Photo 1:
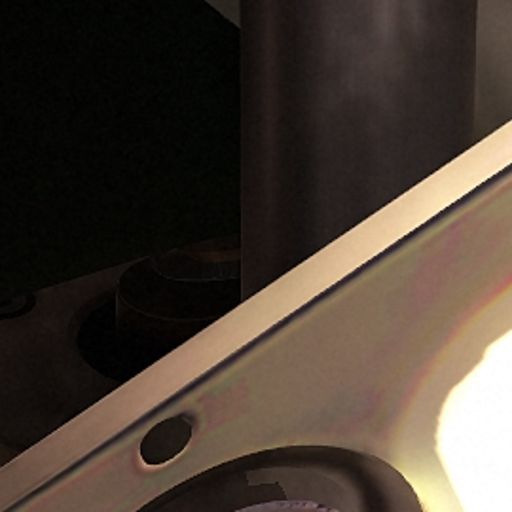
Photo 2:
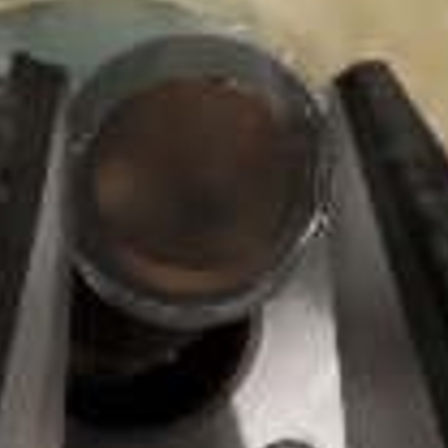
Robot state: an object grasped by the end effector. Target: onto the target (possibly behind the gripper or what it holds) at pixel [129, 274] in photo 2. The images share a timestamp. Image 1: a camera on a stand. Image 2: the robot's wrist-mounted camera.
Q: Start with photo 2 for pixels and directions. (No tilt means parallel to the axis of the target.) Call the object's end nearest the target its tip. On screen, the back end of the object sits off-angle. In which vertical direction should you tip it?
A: Up

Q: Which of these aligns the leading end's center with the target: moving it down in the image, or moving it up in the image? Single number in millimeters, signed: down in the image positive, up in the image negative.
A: +6

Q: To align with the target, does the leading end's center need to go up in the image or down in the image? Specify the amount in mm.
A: down, 6 mm

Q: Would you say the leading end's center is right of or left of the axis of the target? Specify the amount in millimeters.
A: right, 4 mm

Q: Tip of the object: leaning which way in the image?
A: Right

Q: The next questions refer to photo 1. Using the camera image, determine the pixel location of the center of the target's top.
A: [187, 283]

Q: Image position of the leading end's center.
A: [247, 250]

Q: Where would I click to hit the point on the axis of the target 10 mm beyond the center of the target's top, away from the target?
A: [186, 214]

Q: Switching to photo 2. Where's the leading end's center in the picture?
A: [188, 203]

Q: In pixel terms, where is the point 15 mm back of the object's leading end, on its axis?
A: [193, 170]

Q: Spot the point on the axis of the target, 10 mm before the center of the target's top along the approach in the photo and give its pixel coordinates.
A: [159, 253]

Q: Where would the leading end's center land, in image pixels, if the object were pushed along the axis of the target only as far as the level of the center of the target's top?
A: [172, 216]

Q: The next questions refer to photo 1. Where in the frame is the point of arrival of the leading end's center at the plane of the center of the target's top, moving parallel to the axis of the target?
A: [247, 287]

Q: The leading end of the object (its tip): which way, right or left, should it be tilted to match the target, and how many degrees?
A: Left, 11°

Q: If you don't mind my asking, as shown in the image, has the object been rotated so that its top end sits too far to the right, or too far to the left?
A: Its top end sits 11° too far to the left.

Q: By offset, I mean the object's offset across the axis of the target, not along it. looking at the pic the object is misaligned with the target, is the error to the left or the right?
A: to the right

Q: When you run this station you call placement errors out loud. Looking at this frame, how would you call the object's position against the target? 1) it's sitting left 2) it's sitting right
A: 2
